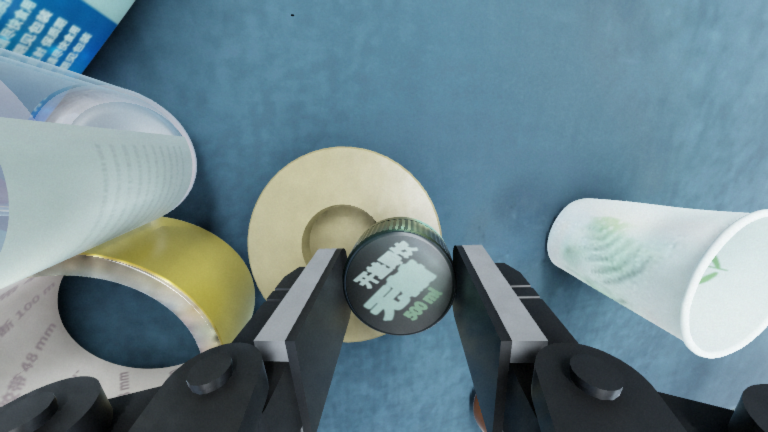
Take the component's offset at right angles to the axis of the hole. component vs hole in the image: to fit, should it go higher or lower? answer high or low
high
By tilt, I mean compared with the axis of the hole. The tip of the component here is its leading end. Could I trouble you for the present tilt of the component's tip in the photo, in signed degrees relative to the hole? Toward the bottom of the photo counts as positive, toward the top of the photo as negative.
-9.5°
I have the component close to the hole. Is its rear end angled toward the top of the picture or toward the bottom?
Bottom
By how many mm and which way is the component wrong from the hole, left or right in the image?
22.5 mm right
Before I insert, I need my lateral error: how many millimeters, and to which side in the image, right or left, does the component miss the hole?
22.5 mm, right
